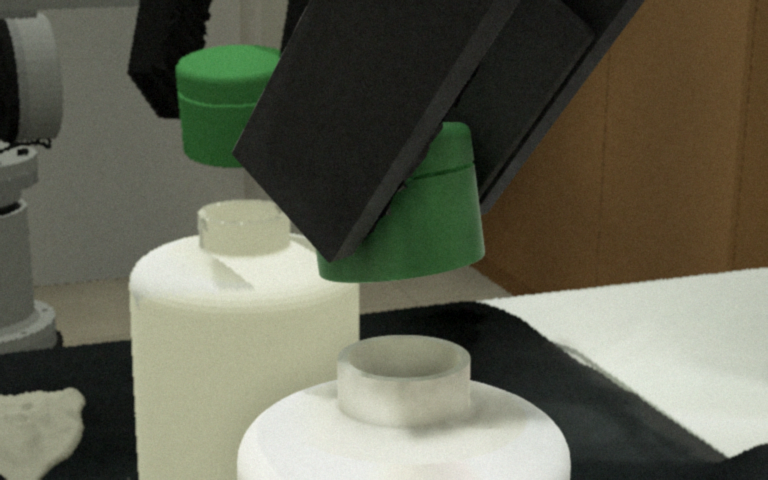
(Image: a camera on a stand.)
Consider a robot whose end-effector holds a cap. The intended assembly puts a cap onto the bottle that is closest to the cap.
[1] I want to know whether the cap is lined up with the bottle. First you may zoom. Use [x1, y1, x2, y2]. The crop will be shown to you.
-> [240, 140, 540, 440]
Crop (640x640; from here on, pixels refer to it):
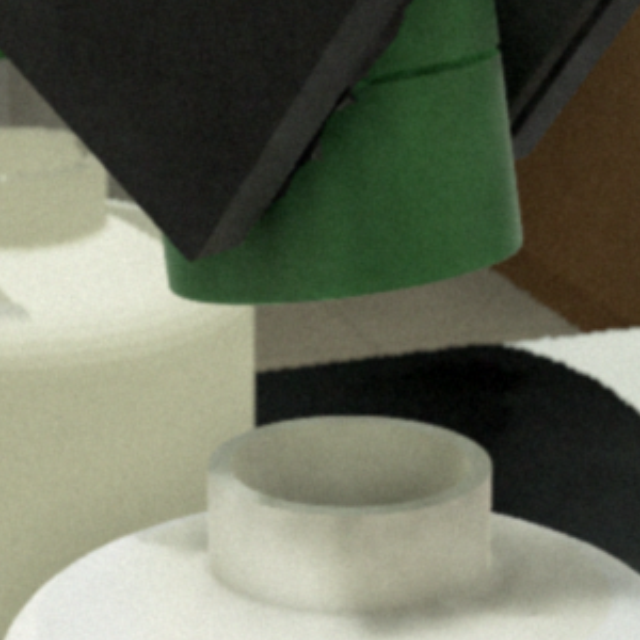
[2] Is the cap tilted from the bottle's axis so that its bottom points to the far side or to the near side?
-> near side
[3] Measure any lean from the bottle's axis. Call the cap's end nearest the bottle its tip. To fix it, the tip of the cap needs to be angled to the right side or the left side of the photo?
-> It needs to be angled to the left side.
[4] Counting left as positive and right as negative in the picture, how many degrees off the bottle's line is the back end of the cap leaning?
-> 8°
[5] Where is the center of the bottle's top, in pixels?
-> (349, 461)
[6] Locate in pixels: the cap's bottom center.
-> (345, 266)
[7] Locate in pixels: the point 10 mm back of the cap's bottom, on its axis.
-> (331, 156)
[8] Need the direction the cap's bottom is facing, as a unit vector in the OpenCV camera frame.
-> [0.13, 0.98, 0.15]
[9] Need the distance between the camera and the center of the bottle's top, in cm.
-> 23.7 cm
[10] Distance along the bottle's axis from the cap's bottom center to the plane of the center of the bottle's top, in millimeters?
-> 19 mm
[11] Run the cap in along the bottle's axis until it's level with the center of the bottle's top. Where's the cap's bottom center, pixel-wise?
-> (344, 462)
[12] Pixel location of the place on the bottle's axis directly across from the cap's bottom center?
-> (350, 265)
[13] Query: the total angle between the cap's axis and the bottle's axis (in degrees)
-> 10°
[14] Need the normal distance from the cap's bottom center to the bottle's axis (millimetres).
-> 0 mm
